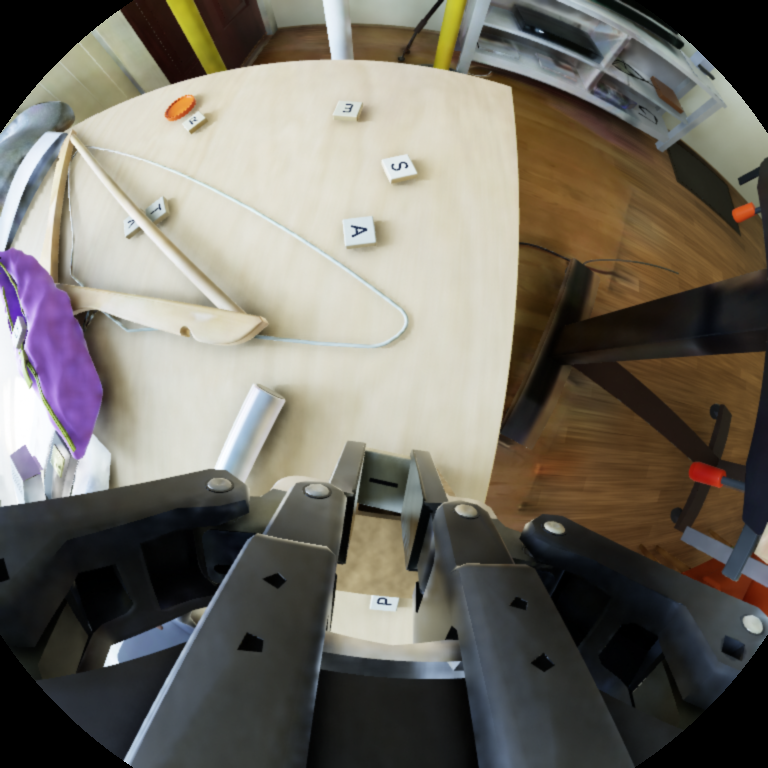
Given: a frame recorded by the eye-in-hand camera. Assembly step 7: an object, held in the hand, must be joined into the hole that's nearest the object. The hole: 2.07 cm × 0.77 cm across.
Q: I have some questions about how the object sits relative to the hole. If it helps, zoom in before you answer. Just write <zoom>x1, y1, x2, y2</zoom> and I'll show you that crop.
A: <zoom>320, 440, 440, 560</zoom>
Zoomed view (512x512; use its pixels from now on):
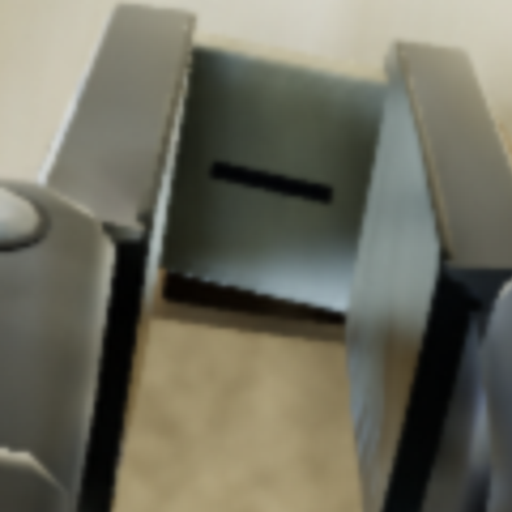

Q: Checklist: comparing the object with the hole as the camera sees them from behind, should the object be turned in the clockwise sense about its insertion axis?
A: No

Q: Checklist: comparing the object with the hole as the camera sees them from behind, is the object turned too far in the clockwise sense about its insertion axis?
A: Yes

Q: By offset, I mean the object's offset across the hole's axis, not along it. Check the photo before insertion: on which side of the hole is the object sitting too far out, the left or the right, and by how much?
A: The left, 2.4 mm

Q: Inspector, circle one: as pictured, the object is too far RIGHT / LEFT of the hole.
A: Left

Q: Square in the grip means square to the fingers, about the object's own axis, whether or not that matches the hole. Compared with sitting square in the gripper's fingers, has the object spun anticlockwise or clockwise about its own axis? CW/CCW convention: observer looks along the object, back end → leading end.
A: Clockwise

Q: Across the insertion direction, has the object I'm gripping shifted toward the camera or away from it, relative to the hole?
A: It has shifted toward the camera.

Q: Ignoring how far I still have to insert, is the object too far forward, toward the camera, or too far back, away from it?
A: It's too far forward.
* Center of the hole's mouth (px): (287, 299)
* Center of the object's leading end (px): (260, 281)
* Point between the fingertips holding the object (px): (274, 147)
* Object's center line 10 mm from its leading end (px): (280, 166)
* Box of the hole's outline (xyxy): [160, 264, 415, 333]
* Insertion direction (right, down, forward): [-0.16, 0.99, 0.02]
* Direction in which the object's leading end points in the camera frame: [-0.16, 0.99, 0.00]
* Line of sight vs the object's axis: 68°
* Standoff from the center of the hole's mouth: 2.5 mm
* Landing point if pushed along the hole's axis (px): (256, 308)
